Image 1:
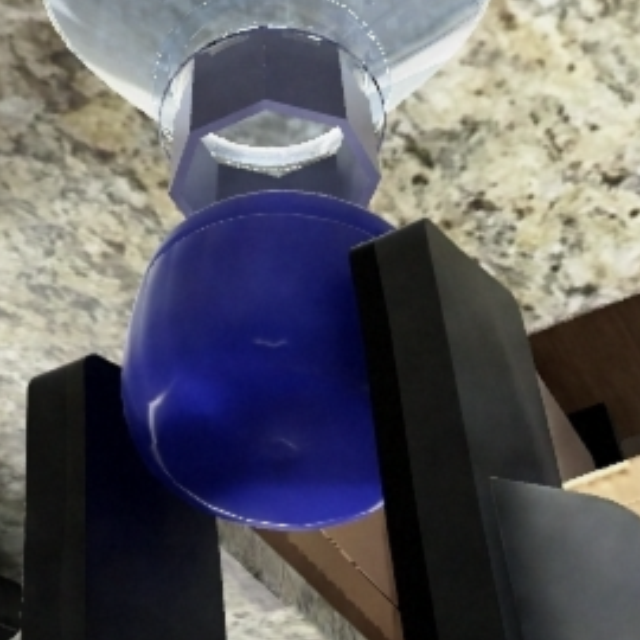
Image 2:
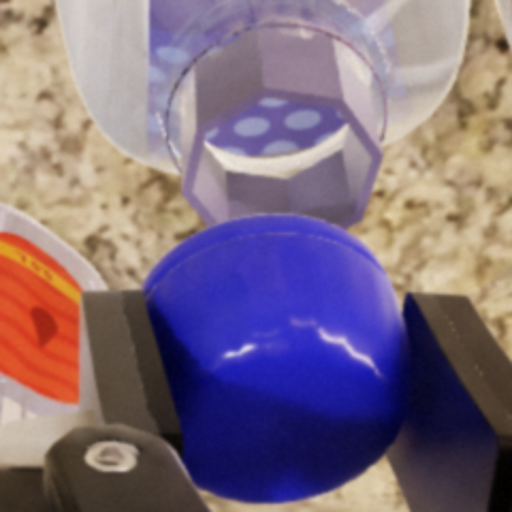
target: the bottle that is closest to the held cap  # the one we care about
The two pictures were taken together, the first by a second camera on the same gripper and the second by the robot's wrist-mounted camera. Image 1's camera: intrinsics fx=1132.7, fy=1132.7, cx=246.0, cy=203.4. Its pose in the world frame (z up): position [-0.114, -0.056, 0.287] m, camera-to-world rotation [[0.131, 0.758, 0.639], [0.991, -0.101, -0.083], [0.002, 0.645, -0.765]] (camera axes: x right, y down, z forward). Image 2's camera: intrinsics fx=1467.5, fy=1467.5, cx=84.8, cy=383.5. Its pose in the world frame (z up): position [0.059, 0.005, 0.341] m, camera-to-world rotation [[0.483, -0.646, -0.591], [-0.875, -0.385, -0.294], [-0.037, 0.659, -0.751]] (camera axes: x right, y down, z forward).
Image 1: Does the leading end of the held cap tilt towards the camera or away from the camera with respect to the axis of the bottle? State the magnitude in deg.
0.8° away
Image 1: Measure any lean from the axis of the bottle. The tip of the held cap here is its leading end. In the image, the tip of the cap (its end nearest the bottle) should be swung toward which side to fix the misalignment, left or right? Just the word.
left
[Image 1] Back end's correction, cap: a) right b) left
a
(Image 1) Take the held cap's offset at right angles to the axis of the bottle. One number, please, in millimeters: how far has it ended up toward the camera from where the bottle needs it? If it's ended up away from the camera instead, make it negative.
+4.7 mm
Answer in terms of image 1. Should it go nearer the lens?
No
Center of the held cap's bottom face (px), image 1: (291, 297)
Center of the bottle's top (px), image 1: (274, 186)
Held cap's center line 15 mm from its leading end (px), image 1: (280, 407)
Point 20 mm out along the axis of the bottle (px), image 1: (277, 300)
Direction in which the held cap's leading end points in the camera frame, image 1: [0.10, -0.63, 0.77]
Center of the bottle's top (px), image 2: (281, 175)
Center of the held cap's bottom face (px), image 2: (259, 308)
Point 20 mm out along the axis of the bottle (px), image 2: (291, 266)
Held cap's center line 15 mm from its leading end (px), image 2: (275, 397)
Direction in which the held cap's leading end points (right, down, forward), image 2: [-0.04, -0.71, 0.70]
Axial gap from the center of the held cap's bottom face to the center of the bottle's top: 24.4 mm
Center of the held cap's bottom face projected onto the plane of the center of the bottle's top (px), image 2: (249, 194)
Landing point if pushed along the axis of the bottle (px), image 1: (285, 156)
